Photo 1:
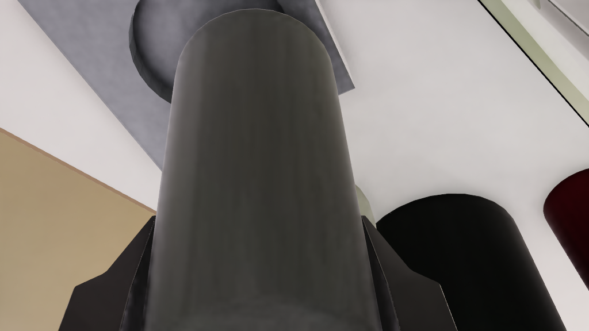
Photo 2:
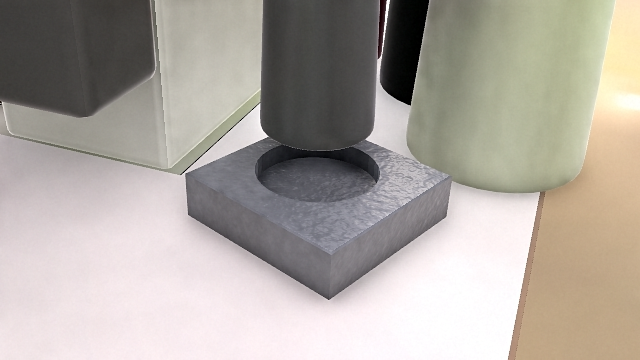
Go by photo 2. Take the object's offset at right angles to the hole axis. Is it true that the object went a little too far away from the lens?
Yes
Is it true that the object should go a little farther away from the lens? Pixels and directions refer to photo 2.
No
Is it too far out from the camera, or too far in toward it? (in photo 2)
Too far out from the camera, 18 mm.
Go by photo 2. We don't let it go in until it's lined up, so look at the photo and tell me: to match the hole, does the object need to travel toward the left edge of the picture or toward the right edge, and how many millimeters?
Toward the right edge, 1 mm
